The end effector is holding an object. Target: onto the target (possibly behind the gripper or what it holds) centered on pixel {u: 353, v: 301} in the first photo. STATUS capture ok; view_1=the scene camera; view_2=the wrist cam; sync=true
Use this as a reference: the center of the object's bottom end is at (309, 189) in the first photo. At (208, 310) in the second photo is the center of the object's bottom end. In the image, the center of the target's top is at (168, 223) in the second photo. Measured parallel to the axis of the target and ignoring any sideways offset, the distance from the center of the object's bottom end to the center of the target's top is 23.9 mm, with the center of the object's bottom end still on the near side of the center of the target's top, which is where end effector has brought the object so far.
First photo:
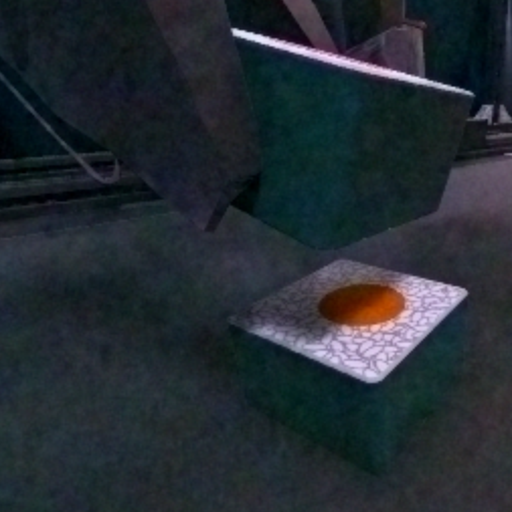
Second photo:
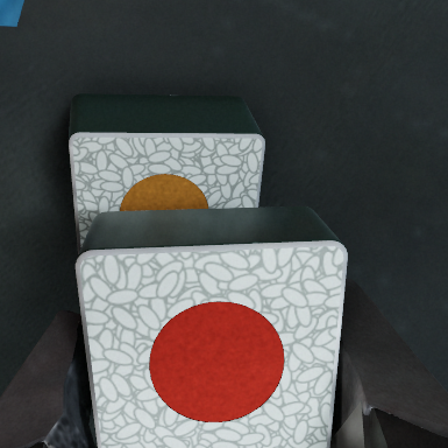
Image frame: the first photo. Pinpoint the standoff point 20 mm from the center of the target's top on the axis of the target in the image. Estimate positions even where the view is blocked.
(346, 207)

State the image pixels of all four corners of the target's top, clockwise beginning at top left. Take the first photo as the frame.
(219, 318), (341, 256), (472, 287), (376, 384)

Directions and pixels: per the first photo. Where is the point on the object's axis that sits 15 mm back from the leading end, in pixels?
(323, 98)

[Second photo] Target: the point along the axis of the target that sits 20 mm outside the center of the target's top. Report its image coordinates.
(179, 280)

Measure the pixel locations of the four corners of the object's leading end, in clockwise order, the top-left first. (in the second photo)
(90, 211), (317, 204), (307, 397), (110, 406)

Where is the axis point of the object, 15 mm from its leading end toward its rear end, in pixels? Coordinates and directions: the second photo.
(212, 348)

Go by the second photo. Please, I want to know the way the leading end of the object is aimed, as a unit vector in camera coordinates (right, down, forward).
[-0.07, -0.40, 0.91]

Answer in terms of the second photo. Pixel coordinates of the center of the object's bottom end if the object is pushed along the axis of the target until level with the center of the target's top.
(191, 240)

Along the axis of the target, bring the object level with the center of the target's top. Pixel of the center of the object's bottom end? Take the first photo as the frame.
(323, 306)

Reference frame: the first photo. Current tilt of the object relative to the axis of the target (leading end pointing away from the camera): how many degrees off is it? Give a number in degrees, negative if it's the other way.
6

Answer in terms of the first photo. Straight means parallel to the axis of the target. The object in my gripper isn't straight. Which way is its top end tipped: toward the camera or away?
Toward the camera.

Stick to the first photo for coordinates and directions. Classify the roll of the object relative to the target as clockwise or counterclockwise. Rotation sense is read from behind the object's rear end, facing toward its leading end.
Counterclockwise

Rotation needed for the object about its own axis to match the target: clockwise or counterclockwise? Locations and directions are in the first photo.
Clockwise

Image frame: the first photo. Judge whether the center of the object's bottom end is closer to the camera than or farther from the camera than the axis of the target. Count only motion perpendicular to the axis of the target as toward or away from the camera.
Closer

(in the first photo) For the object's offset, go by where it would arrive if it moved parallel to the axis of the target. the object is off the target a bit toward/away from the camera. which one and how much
toward, 0.8 mm

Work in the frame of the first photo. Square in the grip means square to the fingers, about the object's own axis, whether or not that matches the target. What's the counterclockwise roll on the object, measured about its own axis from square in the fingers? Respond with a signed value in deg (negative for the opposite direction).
-1
